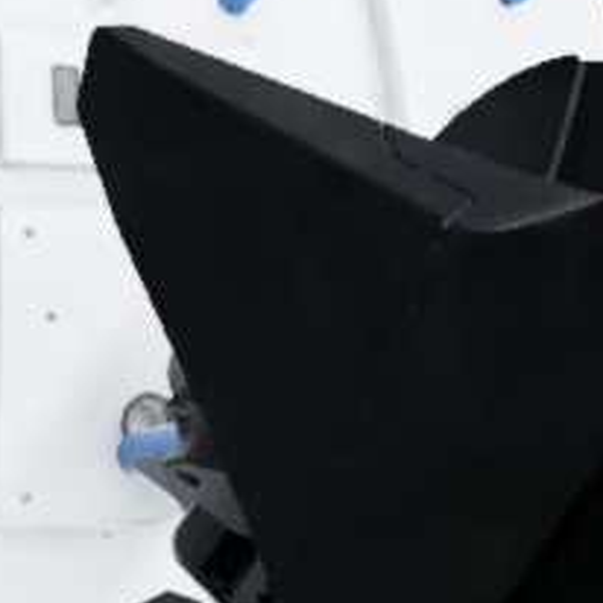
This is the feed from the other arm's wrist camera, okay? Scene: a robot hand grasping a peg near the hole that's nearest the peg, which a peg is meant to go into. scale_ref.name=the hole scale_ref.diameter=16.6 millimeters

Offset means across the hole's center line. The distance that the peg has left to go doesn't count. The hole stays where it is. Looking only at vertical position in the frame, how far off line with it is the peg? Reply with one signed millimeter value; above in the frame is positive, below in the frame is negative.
-9 mm
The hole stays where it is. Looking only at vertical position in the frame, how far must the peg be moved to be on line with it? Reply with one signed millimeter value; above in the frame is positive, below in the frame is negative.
+9 mm
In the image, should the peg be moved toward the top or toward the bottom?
Top
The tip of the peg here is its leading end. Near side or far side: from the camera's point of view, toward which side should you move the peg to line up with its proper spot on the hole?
Far side
